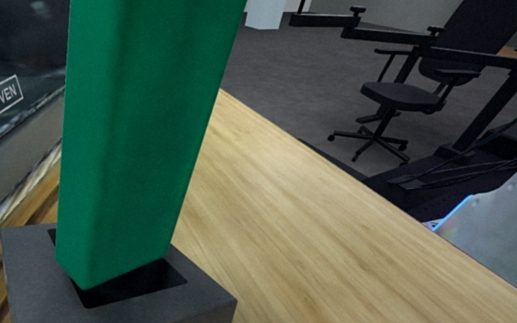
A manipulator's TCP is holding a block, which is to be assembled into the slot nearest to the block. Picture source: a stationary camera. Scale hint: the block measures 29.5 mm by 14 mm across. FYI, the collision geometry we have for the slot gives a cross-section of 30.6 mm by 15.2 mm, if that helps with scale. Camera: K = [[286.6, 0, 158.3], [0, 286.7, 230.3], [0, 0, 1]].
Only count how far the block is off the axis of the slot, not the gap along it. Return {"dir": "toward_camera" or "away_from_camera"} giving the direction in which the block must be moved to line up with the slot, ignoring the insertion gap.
{"dir": "toward_camera"}
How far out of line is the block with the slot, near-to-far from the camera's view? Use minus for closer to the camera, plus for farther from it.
+1.6 mm
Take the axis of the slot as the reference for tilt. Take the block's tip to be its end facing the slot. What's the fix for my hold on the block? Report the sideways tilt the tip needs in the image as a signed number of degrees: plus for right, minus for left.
7°
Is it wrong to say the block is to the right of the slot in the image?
Yes
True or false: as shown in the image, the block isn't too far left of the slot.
False
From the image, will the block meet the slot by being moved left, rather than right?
No
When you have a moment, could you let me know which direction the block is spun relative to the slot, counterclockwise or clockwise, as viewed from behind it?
Counterclockwise
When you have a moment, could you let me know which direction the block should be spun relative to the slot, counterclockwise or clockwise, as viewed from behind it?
Clockwise
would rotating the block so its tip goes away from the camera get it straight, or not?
no
